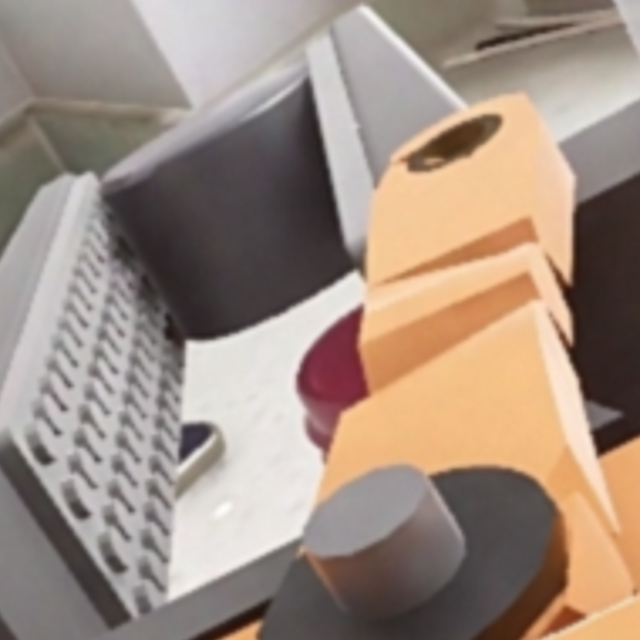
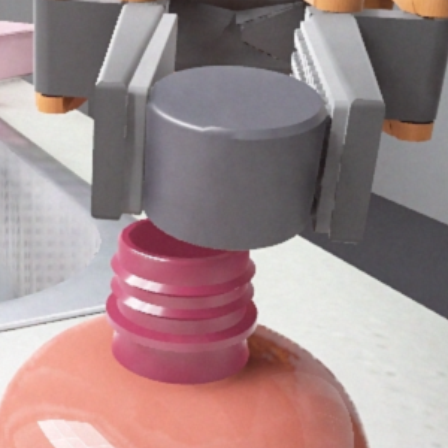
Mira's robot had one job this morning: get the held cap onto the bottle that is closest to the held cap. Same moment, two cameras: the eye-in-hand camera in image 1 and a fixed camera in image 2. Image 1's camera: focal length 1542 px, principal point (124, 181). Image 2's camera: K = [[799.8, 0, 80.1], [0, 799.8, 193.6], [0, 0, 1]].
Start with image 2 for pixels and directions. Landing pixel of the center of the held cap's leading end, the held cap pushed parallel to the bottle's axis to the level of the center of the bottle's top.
(221, 252)

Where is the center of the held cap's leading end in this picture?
(224, 205)

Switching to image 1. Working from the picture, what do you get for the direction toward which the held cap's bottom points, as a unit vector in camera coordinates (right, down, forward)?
[0.50, 0.86, 0.10]

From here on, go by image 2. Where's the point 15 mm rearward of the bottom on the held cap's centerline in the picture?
(232, 117)

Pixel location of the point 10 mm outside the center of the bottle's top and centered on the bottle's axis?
(186, 179)

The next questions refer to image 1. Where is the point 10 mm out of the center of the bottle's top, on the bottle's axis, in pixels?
(345, 256)

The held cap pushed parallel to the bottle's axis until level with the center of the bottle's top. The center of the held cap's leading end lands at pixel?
(327, 338)

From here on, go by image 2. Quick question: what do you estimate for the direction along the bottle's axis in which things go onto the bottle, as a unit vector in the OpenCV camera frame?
[0.01, 0.95, 0.32]

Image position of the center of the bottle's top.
(183, 236)

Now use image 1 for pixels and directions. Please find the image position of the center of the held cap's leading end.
(293, 276)

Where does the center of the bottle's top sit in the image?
(390, 337)

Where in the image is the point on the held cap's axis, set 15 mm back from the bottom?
(221, 151)

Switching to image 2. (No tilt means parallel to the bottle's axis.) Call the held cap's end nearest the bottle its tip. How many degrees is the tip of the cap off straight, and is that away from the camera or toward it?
10°, away from the camera

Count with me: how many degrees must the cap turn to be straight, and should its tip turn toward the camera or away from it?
10 degrees, toward the camera.

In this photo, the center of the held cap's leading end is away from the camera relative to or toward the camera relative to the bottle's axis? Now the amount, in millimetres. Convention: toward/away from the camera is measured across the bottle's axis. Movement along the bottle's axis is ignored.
Toward, 6 mm

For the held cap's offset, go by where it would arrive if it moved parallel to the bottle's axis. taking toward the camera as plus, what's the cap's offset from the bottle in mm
+6 mm

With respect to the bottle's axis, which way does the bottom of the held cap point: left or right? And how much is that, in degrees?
Left, 2°

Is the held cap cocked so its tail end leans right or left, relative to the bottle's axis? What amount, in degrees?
Right, 2°
